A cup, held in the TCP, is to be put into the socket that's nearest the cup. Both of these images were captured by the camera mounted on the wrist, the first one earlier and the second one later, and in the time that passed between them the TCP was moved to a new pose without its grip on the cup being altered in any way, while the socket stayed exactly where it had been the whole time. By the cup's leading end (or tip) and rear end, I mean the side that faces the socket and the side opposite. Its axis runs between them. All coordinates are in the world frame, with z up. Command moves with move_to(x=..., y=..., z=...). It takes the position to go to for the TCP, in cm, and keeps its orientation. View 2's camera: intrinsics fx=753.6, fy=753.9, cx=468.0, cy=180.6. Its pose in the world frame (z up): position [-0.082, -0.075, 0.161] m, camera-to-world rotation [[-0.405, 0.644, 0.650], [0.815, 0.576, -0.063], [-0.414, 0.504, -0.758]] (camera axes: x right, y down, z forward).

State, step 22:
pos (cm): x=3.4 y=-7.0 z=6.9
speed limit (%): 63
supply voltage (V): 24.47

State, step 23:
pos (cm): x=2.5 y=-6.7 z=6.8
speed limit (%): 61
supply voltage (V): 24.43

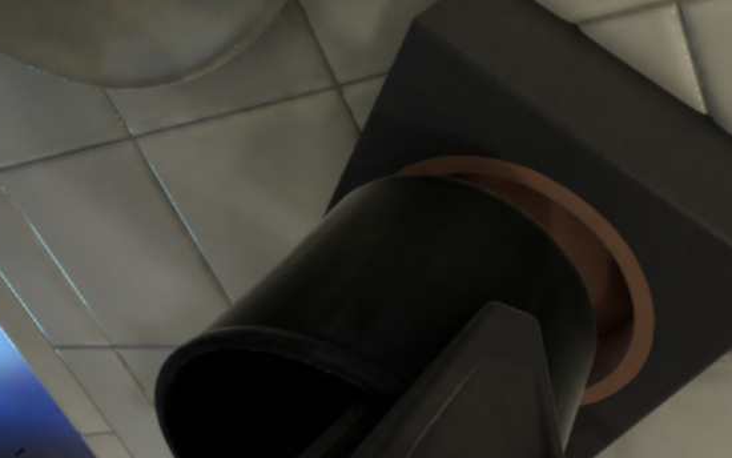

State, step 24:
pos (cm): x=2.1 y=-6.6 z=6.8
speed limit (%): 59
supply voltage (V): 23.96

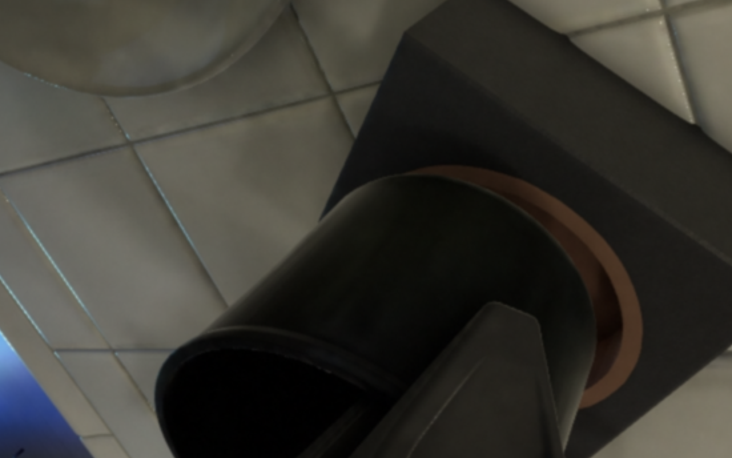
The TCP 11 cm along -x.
move_to(x=-8.9, y=-6.6, z=6.8)
